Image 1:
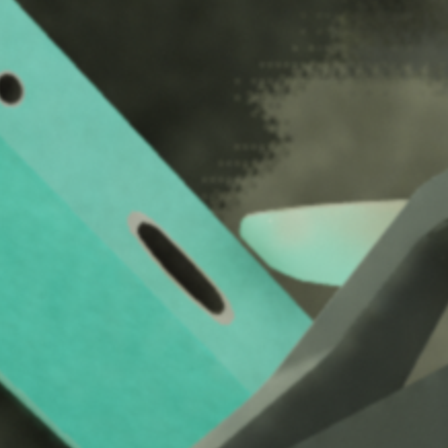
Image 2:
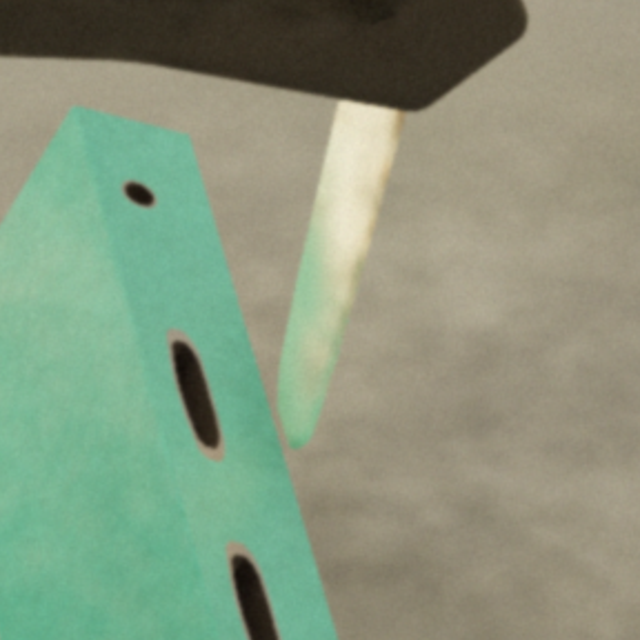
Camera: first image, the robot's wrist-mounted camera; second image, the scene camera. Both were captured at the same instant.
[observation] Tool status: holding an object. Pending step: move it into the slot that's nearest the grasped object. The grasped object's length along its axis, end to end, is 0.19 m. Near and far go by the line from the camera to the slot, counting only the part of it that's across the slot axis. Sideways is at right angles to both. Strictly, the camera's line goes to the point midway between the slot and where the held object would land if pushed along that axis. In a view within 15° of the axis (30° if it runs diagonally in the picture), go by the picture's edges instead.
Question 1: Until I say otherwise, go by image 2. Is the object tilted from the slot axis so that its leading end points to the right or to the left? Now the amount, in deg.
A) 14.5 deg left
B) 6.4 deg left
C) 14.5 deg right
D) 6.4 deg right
C
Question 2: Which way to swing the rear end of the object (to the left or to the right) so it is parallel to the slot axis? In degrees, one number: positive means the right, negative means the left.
14.5
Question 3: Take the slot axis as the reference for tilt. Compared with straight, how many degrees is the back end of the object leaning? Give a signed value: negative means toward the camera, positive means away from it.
-6.7°
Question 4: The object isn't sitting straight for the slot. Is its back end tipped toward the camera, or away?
Toward
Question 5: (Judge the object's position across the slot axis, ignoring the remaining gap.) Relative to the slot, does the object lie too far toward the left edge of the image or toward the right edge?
It lies too far toward the right edge.
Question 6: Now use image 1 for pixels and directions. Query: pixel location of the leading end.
(256, 249)
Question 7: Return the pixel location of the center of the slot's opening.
(181, 269)
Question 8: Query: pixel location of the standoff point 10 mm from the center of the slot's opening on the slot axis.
(236, 254)
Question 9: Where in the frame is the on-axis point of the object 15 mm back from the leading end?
(320, 248)
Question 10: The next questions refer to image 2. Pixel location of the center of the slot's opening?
(195, 394)
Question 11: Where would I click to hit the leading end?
(286, 431)
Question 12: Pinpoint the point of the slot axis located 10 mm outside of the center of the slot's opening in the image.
(239, 327)
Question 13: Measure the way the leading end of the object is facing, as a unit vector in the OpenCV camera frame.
[-0.18, 0.73, 0.66]
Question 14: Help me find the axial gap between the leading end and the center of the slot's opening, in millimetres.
2.9
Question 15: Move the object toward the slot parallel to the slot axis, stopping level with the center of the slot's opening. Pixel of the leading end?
(273, 449)
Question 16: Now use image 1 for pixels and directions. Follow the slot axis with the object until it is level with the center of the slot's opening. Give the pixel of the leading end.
(240, 253)
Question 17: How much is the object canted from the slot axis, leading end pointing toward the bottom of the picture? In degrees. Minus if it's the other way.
-7.0
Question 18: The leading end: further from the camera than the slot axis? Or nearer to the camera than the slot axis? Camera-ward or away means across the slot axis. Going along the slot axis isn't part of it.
Further
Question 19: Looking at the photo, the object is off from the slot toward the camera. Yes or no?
No
